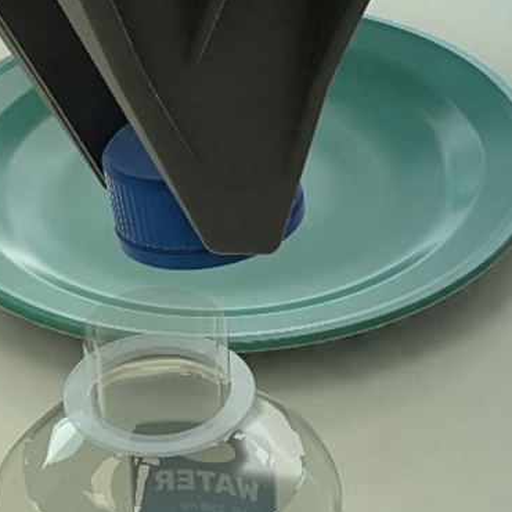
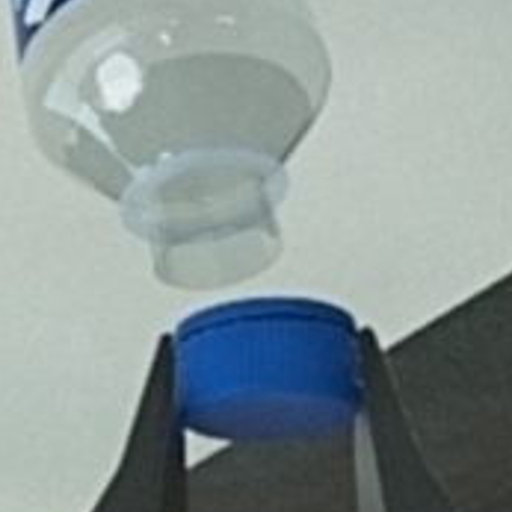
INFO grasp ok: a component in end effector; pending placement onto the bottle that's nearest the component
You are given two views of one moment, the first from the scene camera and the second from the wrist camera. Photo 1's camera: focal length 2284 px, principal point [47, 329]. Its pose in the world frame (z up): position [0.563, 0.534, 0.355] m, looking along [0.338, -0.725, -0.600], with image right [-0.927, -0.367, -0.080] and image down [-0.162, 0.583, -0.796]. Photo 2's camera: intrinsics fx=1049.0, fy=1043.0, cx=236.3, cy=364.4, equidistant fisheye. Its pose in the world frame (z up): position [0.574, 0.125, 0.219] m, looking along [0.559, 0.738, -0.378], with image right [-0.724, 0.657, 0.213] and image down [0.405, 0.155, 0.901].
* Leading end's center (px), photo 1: [211, 222]
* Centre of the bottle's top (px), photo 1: [155, 330]
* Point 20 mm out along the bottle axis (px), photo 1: [148, 229]
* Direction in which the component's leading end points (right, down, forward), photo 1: [0.21, 0.85, 0.49]
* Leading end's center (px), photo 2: [264, 331]
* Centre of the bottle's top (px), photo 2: [219, 258]
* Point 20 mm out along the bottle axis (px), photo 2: [243, 358]
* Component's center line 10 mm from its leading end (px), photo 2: [268, 389]
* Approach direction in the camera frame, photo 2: [-0.21, -0.90, 0.38]
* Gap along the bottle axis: 19.9 mm
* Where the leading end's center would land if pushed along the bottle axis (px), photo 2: [238, 228]
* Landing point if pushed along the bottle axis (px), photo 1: [215, 323]

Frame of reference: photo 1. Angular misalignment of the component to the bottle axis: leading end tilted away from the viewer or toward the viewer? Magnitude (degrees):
7° toward

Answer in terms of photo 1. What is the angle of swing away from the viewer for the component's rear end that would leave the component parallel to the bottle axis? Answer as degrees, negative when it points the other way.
-7

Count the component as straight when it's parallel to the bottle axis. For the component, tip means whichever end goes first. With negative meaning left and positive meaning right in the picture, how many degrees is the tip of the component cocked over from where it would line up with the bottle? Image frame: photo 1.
7°

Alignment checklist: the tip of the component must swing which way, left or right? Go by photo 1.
left

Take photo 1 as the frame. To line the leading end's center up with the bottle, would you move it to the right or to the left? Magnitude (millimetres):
9.9 mm left

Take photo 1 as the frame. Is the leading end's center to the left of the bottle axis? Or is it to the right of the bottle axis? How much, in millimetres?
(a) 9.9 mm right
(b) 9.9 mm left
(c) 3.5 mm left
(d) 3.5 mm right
a

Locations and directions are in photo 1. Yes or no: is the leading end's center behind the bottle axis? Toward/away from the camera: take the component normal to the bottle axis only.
Yes

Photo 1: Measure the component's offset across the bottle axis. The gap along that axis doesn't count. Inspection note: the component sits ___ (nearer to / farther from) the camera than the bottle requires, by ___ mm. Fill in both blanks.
Farther from, 1.0 mm
